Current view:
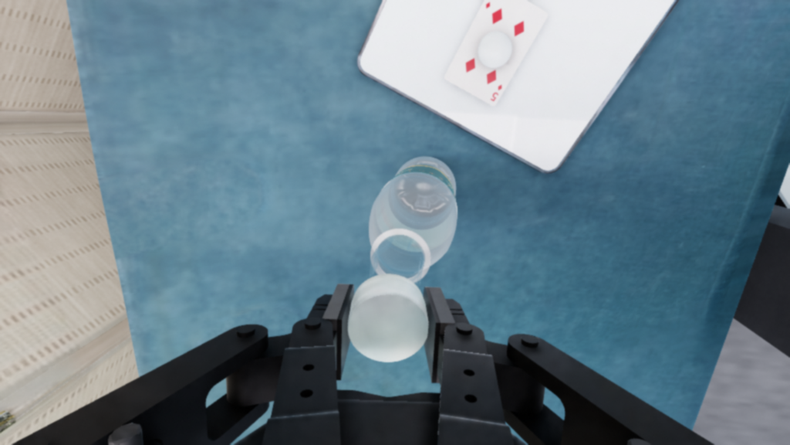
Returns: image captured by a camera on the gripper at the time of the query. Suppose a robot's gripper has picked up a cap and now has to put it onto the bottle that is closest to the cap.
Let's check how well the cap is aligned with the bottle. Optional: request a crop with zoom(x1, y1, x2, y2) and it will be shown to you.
zoom(330, 220, 490, 380)
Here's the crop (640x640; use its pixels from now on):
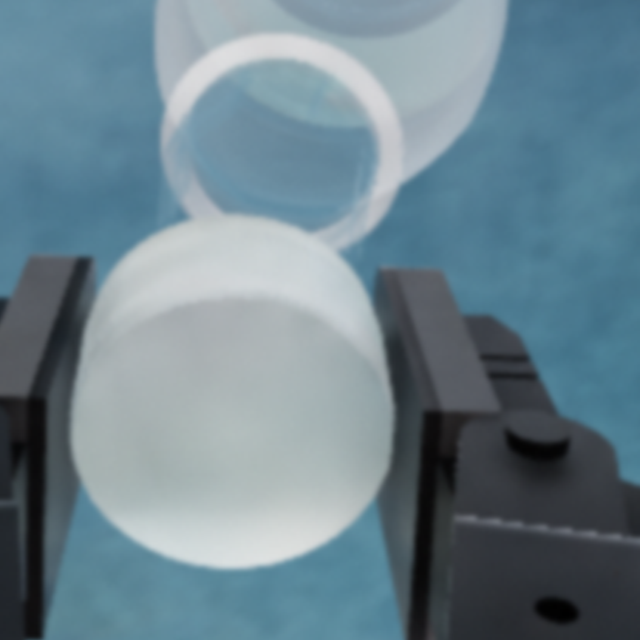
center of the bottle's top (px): (260, 206)
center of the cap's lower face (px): (232, 342)
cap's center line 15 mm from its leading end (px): (232, 429)
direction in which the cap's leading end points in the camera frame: [-0.01, -0.33, 0.94]
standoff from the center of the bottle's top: 17.8 mm
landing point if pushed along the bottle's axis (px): (257, 267)
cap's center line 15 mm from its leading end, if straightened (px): (206, 420)
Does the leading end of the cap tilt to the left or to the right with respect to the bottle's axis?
left
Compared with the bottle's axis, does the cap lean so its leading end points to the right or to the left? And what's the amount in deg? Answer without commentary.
left, 10°
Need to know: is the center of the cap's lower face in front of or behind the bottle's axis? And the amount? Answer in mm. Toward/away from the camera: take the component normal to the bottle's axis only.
behind, 7.6 mm
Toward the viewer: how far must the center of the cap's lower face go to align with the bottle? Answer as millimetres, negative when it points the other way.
+7.6
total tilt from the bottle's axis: 10°
